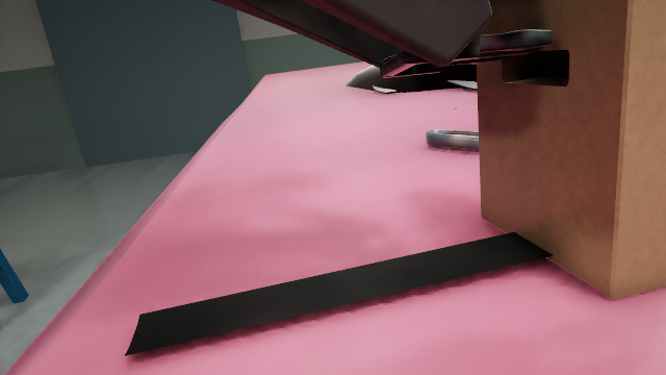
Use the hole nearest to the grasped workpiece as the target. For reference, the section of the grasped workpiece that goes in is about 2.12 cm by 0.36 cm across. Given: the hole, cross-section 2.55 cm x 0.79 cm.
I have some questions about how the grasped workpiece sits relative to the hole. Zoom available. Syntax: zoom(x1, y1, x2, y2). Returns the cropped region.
zoom(376, 0, 666, 290)
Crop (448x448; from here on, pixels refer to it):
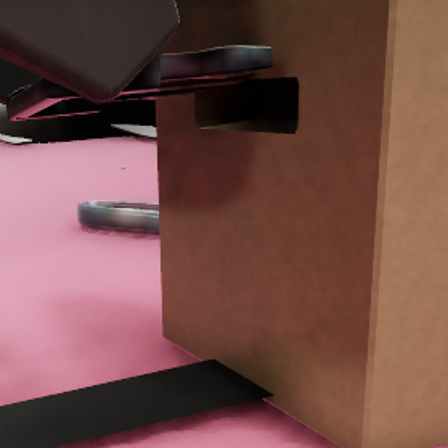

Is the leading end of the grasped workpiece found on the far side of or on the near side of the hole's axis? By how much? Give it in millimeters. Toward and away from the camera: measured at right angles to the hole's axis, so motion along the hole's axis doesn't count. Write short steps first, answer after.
Leading end at (248, 69), hole at (240, 105)
Gap along the axis ≈ 0.2 mm
Pushed straight in, it lands at (249, 69)
Its miss has a component of 10.0 px to the near side
Scale that way ≈ 4.15 px/mm
Offset = 10.0 / 4.15 = 2.4 mm
So: near side, 2.4 mm

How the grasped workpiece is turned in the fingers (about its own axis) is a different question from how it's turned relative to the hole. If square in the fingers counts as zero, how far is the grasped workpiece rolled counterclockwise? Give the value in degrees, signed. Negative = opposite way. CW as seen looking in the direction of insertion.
2

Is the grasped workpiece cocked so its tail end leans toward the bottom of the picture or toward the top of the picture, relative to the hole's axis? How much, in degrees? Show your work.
Leading end at (248, 69)
30 mm back along its center line: (61, 86)
If it were straight, that would be at (64, 95)
The difference has a component of 9.7 px toward the top of the picture
At about 7.08 px/mm, that's 9.7 / 7.08 = 1.4 mm
Its tail end leans asin(1.4 / 30) = 3° that way, so its leading end points toward the bottom of the picture
So: up, 3 deg

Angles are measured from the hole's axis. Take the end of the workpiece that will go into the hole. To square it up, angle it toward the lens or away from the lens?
Away from the lens

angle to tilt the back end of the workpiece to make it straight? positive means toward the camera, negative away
+2°

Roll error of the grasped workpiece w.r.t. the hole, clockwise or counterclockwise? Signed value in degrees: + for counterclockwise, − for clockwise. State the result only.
9

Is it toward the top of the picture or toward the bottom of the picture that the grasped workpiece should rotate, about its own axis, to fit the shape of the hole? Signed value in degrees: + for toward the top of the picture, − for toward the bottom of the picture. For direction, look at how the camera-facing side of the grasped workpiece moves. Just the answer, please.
-9

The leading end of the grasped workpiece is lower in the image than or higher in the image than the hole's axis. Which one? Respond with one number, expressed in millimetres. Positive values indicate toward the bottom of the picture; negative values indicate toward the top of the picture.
-5.2

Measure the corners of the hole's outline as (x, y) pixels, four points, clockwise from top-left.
(194, 82), (299, 76), (297, 134), (195, 128)

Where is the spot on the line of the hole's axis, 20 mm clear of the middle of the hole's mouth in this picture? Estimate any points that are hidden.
(124, 123)
